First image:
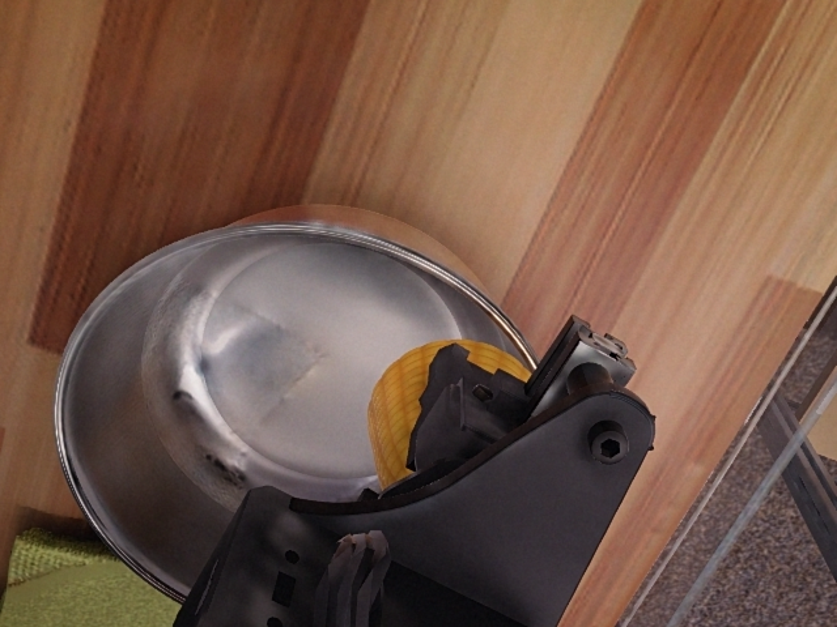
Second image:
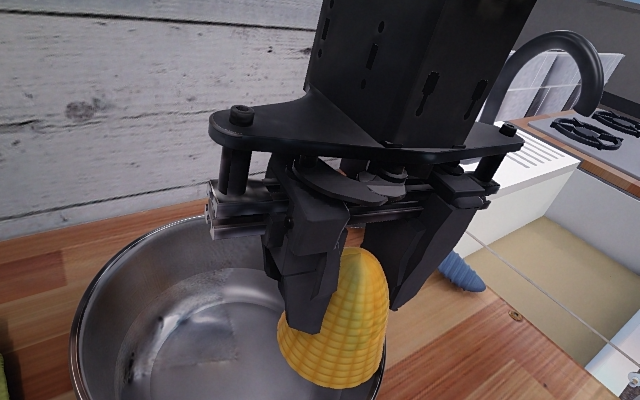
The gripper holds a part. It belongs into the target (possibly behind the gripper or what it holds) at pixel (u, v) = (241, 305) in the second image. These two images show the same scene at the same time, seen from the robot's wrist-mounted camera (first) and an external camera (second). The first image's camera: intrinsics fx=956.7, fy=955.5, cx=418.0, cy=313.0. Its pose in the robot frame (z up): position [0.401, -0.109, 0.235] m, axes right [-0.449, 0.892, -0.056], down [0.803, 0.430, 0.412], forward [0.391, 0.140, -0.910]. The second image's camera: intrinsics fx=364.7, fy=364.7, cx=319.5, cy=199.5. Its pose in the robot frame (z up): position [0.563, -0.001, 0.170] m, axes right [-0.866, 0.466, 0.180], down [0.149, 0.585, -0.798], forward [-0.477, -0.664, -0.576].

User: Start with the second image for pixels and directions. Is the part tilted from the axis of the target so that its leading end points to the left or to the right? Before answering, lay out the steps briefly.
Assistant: Leading end at (330, 336)
30 mm back along its center line: (351, 280)
If it were straight, that would be at (347, 283)
The difference has a component of 3.7 px to the right
At about 2.98 px/mm, that's 3.7 / 2.98 = 1.2 mm
Its rear end leans asin(1.2 / 30) = 2° that way, so its leading end points to the left
Answer: left
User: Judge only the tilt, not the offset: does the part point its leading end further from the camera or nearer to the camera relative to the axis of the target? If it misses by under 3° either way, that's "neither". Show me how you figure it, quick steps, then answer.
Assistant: Leading end at (330, 336)
30 mm back along its center line: (351, 280)
If it were straight, that would be at (347, 283)
The difference has a component of 4.8 px further from the camera
At about 2.25 px/mm, that's 4.8 / 2.25 = 2.1 mm
Its rear end leans asin(2.1 / 30) = 4° that way, so its leading end points nearer to the camera
Answer: nearer
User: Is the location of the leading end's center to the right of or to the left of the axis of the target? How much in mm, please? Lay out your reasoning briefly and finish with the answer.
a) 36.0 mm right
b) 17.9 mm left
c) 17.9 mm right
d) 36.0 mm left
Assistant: Leading end at (330, 336), target at (241, 305)
Gap along the axis ≈ 1.7 mm
Pushed straight in, it lands at (329, 339)
Its miss has a component of 92.6 px to the right
Scale that way ≈ 2.57 px/mm
Offset = 92.6 / 2.57 = 36.0 mm
Answer: a
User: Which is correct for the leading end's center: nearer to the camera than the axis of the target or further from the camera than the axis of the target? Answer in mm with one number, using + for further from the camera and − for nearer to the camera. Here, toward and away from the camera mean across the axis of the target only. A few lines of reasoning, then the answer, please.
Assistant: The second image: leading end at (330, 336), target at (241, 305)
The first image: leading end at (457, 423), target at (306, 457)
Let g be the gap along the axis, d the offset away from the second image's camera, and s the offset to the right in the second image
s ≈ 36.0 mm
In the second image it looks -10.3 mm out along the axis: 0.61 g + 0.78 d - 0.15 s = -10.3
In the first image it looks -16.3 mm out along the axis: 0.56 g - 0.57 d - 0.6 s = -16.3
Solving: g = 1.7 mm, d = -7.6 mm
Answer: -7.6
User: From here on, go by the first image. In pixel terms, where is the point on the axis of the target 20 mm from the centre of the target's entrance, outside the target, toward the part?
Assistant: (291, 508)
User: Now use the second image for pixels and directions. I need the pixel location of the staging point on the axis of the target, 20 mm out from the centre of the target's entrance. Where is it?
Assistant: (244, 270)
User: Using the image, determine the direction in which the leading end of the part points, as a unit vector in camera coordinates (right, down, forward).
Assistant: [-0.23, 0.83, 0.51]
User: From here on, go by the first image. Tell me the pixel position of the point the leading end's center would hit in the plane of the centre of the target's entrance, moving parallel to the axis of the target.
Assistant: (457, 419)
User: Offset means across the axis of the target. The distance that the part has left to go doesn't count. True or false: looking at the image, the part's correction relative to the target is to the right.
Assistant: False
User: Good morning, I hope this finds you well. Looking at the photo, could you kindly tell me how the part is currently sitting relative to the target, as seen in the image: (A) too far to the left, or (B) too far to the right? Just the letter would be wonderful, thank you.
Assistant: B
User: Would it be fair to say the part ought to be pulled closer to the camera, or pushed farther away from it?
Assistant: pushed
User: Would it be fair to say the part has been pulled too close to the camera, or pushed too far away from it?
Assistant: pulled
